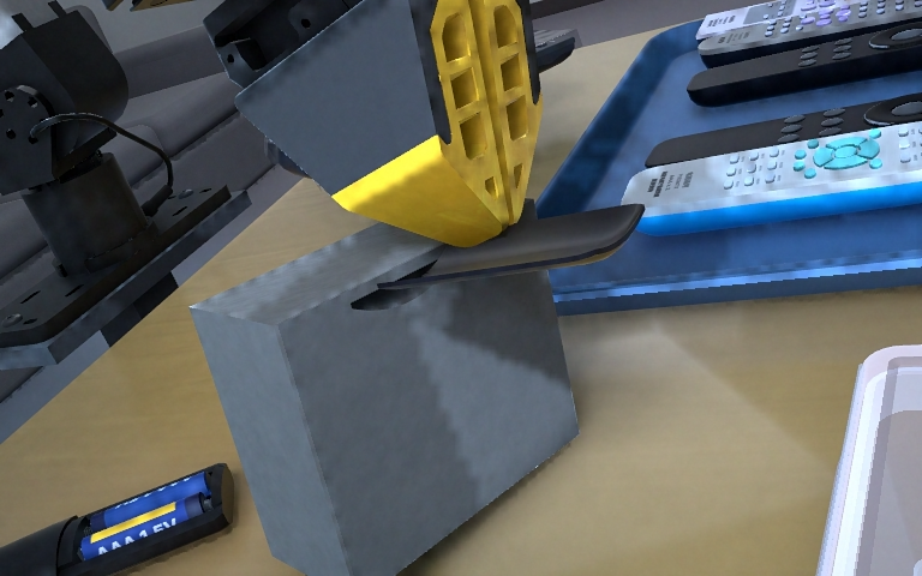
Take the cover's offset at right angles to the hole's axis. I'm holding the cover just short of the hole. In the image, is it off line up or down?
up

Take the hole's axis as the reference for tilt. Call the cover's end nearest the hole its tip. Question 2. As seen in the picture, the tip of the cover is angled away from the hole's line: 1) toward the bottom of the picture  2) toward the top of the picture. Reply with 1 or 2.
1

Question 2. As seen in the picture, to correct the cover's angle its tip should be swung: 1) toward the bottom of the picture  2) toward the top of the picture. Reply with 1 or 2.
2

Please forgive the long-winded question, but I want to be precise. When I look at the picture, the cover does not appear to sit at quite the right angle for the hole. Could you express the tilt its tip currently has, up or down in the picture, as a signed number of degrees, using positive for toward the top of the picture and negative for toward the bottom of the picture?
-13°

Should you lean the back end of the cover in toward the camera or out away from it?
toward

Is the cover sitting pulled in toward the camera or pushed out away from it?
Pulled in toward the camera, 1.9 mm.

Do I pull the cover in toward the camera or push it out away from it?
Push it out away from the camera, 1.9 mm.

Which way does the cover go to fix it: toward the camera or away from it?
Away from the camera, 1.9 mm.
